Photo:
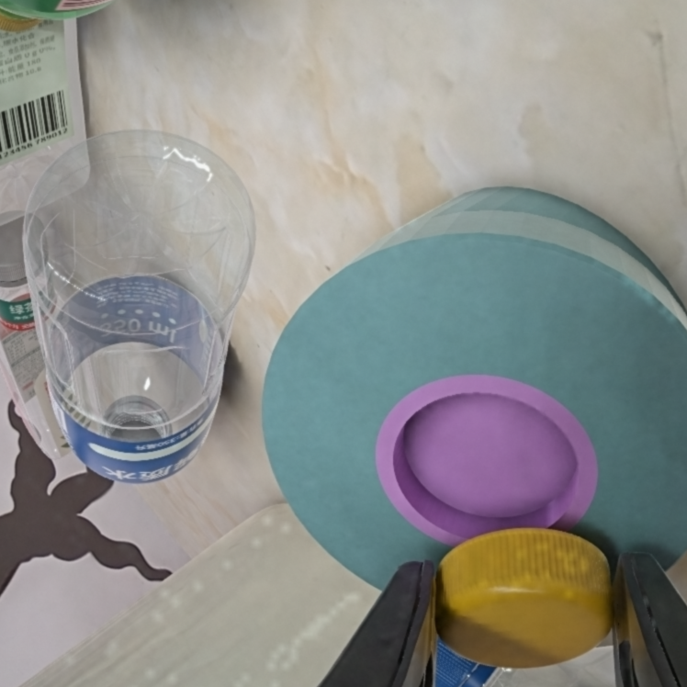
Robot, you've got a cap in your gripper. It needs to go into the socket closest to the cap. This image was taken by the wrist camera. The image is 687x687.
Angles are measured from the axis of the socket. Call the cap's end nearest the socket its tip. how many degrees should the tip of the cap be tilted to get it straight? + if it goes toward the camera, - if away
-8°
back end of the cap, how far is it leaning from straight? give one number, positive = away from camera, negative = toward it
+8°
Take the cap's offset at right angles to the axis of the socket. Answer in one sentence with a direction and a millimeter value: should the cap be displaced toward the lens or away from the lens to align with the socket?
It should be displaced 17.1 mm toward the lens.
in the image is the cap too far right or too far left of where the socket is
too far right
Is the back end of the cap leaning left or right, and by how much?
Right, 8°
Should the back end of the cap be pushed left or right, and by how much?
Left, 8°
